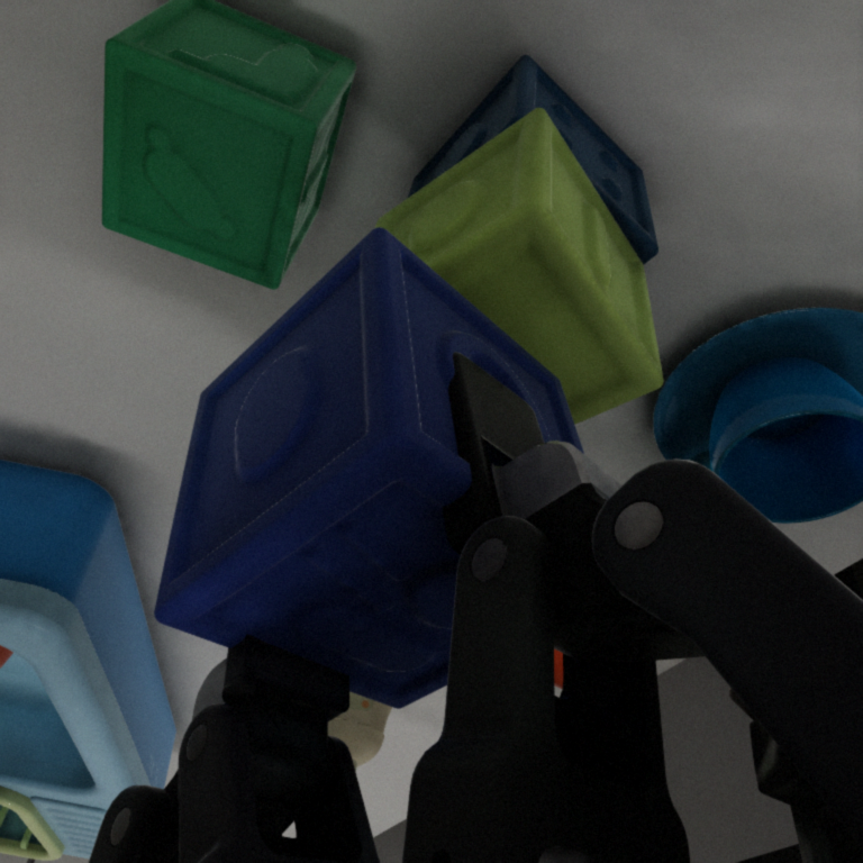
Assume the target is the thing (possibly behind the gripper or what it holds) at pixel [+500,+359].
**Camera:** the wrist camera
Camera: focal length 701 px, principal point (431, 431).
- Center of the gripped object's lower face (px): (383, 385)
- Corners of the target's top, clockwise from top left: (333, 331), (538, 202), (667, 388), (472, 472)
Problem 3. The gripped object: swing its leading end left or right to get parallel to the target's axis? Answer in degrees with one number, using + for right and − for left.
12
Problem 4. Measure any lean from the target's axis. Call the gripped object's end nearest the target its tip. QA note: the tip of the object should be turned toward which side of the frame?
Right
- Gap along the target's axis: 15 mm
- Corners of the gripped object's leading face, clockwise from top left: (198, 391), (380, 216), (561, 378), (384, 501)
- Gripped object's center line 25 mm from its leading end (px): (386, 473)
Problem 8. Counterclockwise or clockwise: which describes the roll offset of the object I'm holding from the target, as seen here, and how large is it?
Counterclockwise, 5°.
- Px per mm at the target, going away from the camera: 3.6
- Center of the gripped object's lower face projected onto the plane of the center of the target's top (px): (394, 341)
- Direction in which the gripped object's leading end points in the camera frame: [-0.08, -0.70, 0.71]
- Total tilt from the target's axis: 12 degrees
